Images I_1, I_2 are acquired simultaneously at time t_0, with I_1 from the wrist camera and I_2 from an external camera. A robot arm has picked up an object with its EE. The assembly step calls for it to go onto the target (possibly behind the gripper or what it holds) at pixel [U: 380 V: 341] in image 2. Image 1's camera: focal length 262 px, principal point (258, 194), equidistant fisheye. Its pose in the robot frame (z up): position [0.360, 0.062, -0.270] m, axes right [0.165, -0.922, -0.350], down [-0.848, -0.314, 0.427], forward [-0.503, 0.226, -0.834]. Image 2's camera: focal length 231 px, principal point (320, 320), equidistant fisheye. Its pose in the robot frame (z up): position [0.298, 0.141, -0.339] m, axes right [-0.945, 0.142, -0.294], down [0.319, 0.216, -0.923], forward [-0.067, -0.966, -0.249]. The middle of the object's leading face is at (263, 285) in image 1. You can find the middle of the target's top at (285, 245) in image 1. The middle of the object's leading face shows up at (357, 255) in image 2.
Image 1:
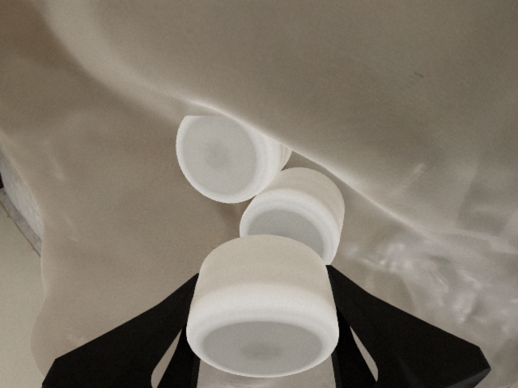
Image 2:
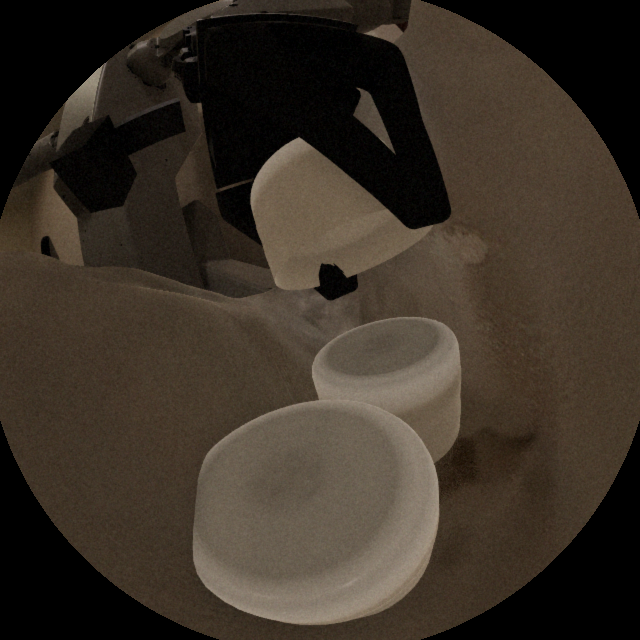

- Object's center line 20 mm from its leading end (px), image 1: (262, 325)
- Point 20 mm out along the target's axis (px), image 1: (272, 271)
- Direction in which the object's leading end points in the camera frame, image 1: [0.03, -0.47, 0.88]
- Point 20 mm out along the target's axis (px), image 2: (366, 285)
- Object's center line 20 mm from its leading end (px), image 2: (333, 204)
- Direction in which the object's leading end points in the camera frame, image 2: [0.36, 0.93, -0.07]
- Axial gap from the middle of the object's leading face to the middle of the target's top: 30 mm
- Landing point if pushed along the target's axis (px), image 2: (380, 342)
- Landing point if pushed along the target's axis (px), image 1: (283, 244)

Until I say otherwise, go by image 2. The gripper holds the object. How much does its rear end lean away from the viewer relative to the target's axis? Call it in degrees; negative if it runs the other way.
17

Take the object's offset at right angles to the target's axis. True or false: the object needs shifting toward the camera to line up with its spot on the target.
False

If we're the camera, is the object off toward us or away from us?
toward us

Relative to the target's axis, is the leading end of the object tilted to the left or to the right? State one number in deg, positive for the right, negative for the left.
8

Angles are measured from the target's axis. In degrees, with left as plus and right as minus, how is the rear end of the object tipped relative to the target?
+8°
